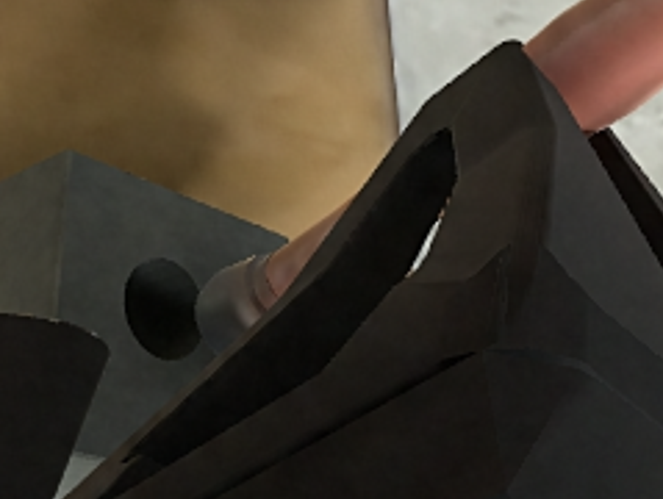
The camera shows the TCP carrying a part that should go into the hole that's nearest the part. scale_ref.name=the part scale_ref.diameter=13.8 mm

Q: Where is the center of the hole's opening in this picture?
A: [165, 308]
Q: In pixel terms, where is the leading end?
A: [225, 329]
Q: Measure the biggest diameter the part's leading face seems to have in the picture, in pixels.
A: 85 px
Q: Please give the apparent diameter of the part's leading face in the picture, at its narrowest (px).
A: 60 px
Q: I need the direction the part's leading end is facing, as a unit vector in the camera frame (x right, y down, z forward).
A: [-0.61, 0.43, 0.67]
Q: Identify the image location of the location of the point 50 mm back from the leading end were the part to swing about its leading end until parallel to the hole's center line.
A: [524, 245]
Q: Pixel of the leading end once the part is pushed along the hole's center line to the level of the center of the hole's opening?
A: [208, 333]
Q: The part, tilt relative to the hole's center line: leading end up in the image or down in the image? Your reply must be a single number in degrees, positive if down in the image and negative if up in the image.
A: 14
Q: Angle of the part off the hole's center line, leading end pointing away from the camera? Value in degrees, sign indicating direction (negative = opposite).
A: 1
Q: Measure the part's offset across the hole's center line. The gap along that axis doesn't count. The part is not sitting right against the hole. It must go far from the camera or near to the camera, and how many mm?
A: Near to the camera, by 6.4 mm.
